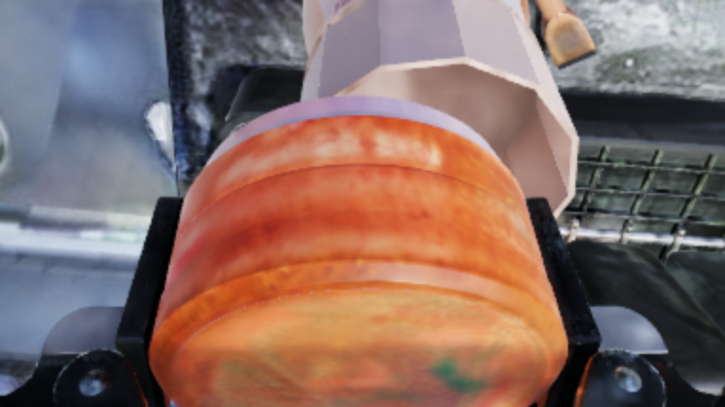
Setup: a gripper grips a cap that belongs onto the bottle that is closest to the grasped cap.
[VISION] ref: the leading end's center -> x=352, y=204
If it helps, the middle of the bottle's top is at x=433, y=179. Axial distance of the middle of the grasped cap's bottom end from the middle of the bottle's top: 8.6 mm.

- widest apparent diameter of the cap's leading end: 309 px
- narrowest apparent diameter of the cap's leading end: 190 px
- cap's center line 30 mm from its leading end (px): x=356, y=338
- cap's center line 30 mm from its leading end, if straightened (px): x=348, y=322
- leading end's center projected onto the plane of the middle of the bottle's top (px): x=353, y=178
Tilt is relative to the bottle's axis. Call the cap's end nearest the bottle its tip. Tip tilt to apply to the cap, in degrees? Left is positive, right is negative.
-2°
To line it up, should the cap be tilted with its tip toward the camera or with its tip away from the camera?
Tilt it 10° with its tip away from the camera.
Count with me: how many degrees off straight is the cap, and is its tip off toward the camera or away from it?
10 degrees, toward the camera.
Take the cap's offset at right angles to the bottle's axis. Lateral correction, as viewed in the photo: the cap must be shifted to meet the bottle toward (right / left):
Right
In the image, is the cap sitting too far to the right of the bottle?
No
